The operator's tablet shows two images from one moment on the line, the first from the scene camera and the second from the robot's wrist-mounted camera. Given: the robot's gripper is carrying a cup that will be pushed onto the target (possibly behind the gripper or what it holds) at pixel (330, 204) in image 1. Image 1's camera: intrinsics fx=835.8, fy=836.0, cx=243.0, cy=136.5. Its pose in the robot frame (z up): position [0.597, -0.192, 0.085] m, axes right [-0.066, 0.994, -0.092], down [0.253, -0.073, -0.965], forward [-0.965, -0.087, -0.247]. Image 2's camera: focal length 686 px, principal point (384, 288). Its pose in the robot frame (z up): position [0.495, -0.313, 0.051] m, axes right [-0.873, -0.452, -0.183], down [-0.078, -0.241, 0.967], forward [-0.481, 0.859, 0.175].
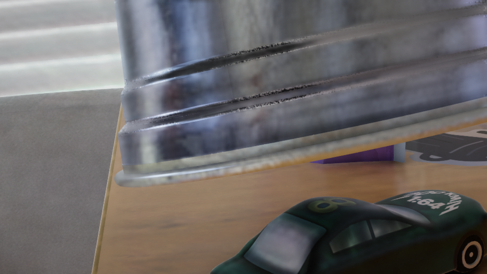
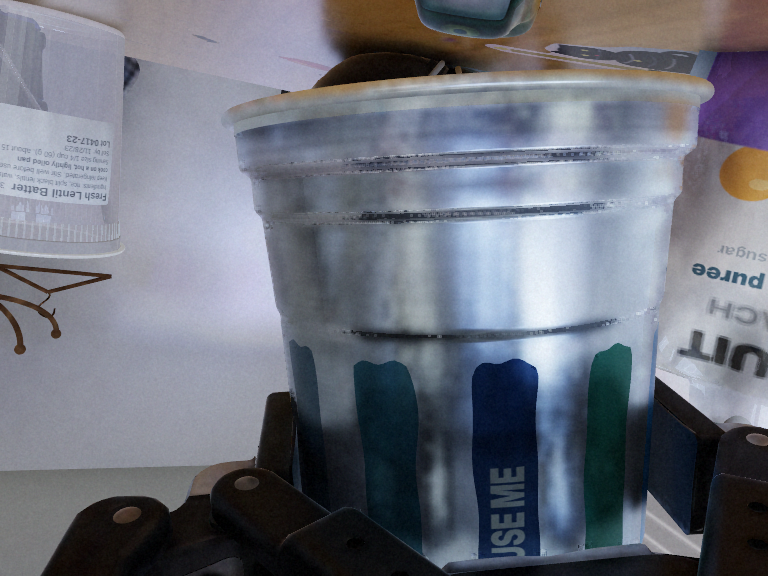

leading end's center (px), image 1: (328, 140)
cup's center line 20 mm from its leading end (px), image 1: (310, 52)
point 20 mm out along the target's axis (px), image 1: (324, 117)
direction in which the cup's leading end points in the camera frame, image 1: [0.20, 0.98, 0.05]
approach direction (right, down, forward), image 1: [0.09, 0.96, 0.25]
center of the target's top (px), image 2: (461, 32)
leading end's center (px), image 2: (457, 106)
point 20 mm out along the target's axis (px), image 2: (441, 132)
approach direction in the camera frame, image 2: [0.18, -0.97, -0.18]
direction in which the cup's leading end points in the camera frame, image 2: [-0.05, -0.99, -0.15]
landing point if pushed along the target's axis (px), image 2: (471, 36)
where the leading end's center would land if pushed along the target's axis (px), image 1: (332, 199)
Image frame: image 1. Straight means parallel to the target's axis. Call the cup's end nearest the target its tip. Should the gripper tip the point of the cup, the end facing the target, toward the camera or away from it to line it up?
Away from it
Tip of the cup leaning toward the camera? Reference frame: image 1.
Yes
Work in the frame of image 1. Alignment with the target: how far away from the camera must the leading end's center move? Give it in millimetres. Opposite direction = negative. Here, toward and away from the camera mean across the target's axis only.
-2.9
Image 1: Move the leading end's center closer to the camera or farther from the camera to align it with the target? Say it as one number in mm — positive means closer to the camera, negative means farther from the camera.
2.9
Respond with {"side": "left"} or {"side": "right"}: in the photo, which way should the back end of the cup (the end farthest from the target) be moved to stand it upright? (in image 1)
{"side": "right"}
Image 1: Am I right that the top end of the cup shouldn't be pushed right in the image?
No
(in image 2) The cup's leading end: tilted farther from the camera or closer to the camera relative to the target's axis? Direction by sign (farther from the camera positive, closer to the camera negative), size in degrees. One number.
0
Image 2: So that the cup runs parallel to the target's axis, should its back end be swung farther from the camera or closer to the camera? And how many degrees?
0°
